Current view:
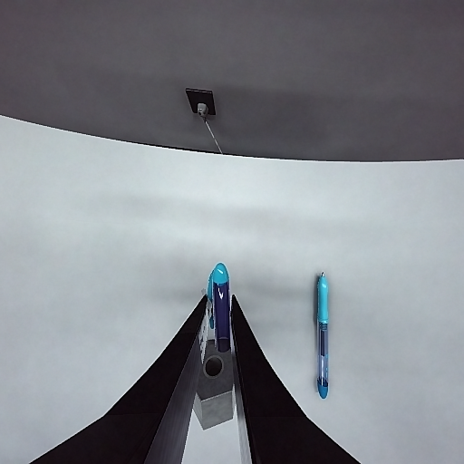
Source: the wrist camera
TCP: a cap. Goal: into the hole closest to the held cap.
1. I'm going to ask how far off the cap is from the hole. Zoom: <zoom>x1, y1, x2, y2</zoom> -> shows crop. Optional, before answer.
<zoom>160, 290, 270, 400</zoom>
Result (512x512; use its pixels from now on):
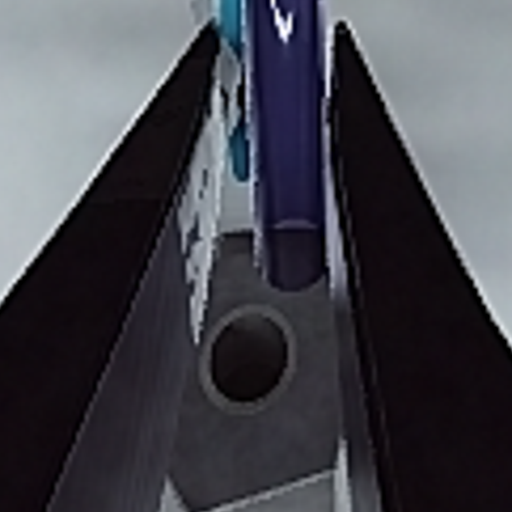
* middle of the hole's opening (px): [248, 355]
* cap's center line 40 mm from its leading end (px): [286, 45]
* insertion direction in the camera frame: [0.01, 0.98, 0.21]
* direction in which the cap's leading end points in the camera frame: [0.01, 0.96, 0.28]
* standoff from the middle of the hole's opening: 20 mm
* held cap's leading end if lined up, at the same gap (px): [243, 257]
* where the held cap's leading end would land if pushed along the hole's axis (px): [297, 349]
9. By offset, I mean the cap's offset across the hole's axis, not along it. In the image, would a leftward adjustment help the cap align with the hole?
Yes
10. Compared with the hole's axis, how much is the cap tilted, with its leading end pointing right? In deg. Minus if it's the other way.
0
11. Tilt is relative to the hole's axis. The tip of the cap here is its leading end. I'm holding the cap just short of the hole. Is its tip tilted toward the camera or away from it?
Away from the camera.
